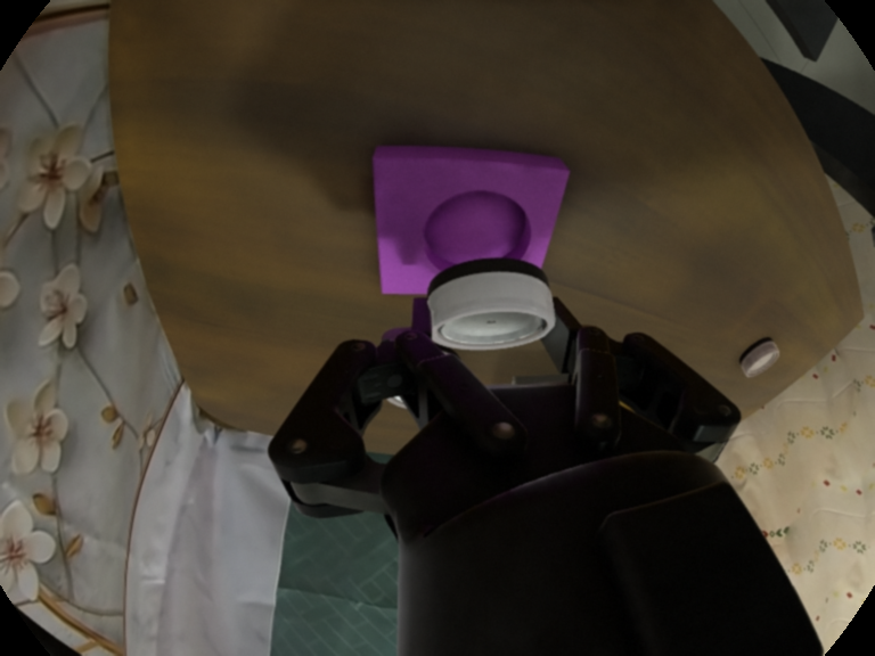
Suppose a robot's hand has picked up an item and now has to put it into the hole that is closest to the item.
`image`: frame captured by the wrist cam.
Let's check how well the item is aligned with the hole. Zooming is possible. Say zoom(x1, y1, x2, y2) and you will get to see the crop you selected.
zoom(370, 130, 590, 350)
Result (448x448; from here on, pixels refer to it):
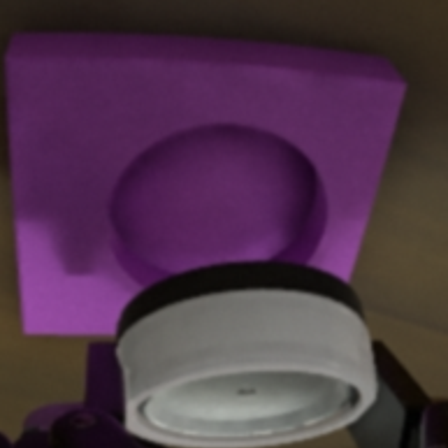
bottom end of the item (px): [239, 321]
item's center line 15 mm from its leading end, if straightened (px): [248, 367]
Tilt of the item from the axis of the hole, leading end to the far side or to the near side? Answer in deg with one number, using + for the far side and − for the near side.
-20.6
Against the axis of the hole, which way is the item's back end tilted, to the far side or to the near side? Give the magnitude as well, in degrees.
20.6° to the far side
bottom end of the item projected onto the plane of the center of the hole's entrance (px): [221, 230]
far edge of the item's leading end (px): [251, 366]
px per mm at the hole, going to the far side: 3.0
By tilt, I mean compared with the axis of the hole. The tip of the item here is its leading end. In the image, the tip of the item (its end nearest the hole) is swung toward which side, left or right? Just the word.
right
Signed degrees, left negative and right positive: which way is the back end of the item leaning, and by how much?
-4.7°
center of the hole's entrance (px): [218, 222]
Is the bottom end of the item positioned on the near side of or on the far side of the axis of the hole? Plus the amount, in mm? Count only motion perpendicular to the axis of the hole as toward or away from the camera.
2.7 mm to the far side
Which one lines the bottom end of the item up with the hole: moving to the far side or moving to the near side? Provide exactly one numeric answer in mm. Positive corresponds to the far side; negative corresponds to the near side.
-2.7
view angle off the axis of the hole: 35.9°
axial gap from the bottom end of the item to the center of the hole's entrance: 36.9 mm
